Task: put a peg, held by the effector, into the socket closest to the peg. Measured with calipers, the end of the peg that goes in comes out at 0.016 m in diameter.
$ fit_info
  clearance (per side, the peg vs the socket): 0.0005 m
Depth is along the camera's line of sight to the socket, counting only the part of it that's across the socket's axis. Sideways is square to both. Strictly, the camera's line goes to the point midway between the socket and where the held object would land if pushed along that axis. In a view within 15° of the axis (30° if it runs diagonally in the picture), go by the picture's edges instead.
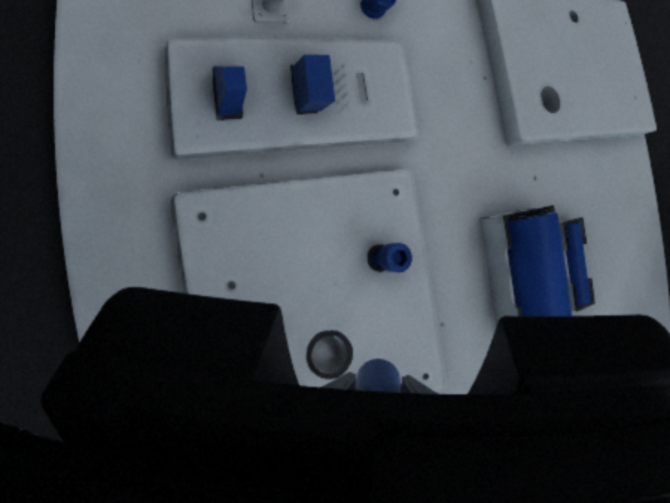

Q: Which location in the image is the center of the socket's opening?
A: (330, 354)
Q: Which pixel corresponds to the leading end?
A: (378, 378)
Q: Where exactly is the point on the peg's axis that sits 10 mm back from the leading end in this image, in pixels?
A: (378, 387)
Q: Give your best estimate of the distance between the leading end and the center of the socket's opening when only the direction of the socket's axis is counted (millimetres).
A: 39.3 mm
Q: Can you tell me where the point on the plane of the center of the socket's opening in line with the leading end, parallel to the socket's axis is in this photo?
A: (336, 360)
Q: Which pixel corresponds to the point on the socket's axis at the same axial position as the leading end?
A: (370, 372)
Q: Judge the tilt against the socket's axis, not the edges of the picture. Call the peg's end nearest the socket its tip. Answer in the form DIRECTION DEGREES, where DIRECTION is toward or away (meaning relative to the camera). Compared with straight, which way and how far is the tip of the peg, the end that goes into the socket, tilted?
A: away 23
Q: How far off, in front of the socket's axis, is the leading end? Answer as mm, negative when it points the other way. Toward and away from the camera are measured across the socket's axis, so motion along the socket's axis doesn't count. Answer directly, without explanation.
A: -4.1
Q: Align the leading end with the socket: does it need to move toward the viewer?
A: yes
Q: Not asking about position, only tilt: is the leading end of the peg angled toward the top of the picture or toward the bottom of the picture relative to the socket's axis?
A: up
